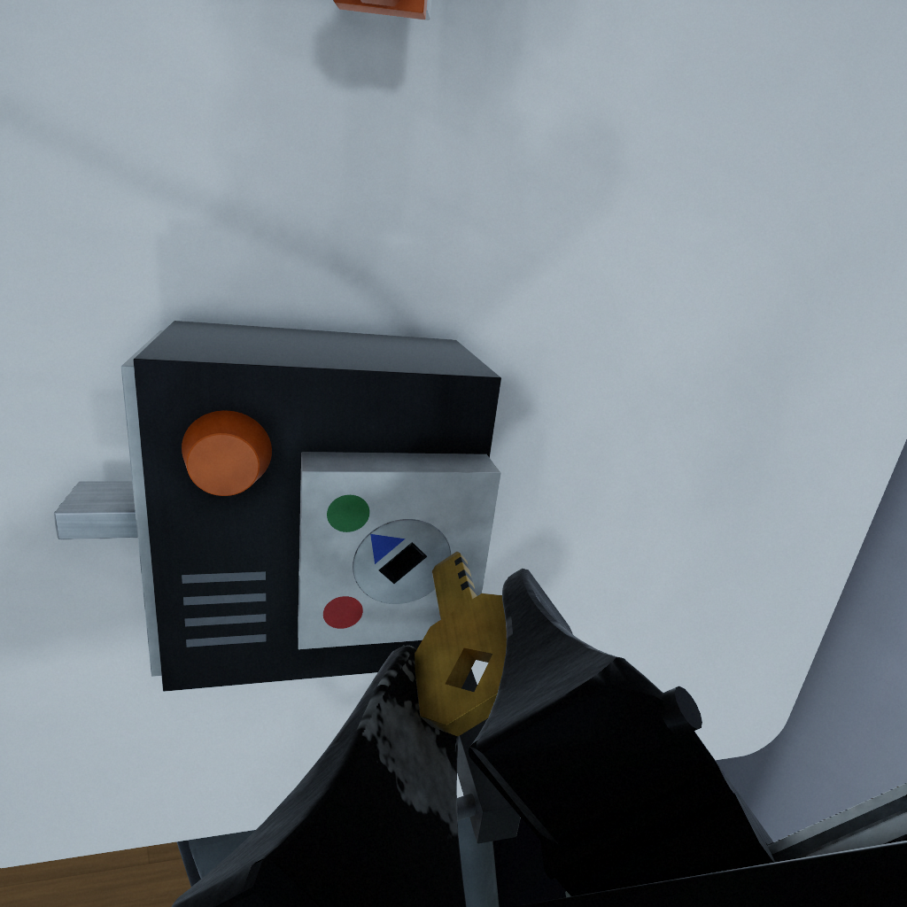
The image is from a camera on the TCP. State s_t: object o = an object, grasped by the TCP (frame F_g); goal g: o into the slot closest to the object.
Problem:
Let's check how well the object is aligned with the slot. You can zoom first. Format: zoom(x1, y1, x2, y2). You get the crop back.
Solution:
zoom(330, 460, 530, 660)
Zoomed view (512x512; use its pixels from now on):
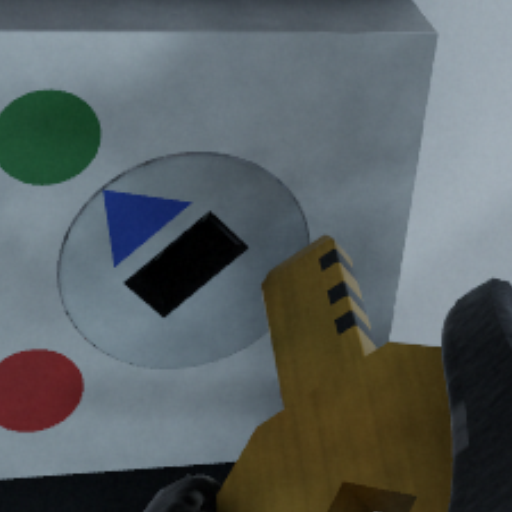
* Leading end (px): x=302, y=257
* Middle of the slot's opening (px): x=186, y=265
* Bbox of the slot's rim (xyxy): [130, 217, 241, 311]
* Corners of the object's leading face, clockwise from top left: x=262, y=270, x=327, y=227, x=341, y=244, x=277, y=286
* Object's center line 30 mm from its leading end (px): x=345, y=439
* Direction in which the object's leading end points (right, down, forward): [-0.15, -0.42, 0.90]
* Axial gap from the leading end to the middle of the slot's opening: 7.5 mm
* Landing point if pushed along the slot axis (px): x=287, y=222

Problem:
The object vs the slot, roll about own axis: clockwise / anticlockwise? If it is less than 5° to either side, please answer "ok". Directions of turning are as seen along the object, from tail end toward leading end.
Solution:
ok

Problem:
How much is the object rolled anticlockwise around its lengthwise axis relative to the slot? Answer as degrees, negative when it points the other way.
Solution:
-3

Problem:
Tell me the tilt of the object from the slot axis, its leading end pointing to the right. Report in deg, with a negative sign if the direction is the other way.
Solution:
+6

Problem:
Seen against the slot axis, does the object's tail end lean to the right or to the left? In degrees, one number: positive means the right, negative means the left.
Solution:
-6

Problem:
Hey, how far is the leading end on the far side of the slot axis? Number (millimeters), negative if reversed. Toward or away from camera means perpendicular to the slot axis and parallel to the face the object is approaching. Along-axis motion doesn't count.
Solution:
-0.6

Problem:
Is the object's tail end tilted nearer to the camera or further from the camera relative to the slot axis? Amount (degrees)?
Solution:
0°
